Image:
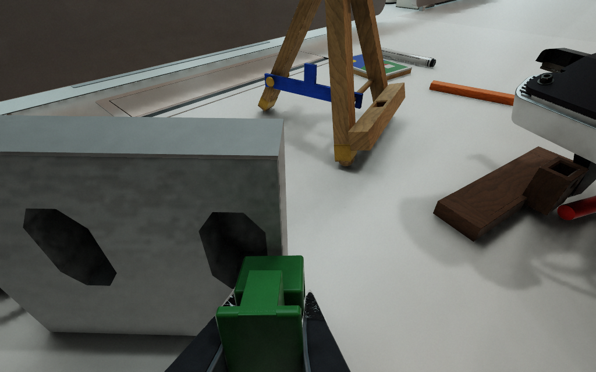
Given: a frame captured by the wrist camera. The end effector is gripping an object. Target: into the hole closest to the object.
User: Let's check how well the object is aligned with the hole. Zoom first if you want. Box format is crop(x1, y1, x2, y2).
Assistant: crop(130, 102, 400, 372)
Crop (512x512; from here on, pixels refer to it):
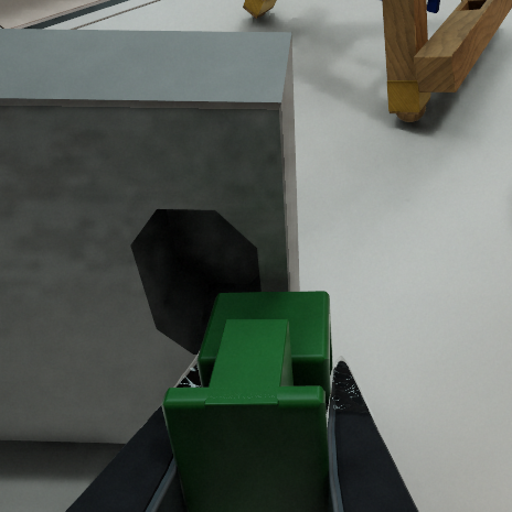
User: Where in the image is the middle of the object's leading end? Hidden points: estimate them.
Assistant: [278, 343]
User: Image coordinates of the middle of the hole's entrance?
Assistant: [202, 291]
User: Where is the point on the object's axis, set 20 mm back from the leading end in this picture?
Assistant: [267, 428]
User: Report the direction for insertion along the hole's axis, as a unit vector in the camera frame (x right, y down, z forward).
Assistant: [0.03, -0.62, 0.78]
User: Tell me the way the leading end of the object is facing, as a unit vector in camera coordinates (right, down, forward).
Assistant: [0.03, -0.43, 0.90]
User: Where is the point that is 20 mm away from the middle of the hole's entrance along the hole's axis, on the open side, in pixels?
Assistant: [180, 385]
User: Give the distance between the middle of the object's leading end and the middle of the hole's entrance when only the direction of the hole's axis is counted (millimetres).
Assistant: 5
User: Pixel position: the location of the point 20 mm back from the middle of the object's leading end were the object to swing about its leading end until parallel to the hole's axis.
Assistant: [268, 443]
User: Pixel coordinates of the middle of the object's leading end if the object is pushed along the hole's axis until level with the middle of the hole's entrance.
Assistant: [280, 320]
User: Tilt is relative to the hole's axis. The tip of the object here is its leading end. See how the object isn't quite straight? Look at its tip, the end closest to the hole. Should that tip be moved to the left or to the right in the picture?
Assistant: Left
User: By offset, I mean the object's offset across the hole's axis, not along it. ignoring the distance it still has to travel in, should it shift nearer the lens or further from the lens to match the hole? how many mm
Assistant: nearer the lens, 6 mm
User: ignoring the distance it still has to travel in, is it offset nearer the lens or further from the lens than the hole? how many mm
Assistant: further from the lens, 6 mm
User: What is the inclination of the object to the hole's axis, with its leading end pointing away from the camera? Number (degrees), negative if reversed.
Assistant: 13
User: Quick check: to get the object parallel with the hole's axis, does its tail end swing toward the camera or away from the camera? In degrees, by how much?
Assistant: 13° away
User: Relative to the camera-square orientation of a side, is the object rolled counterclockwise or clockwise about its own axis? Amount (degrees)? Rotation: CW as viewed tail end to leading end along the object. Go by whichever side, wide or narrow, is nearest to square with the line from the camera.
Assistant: 10° counterclockwise
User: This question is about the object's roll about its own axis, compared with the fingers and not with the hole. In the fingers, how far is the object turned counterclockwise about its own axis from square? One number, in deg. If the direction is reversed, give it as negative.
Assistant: 3
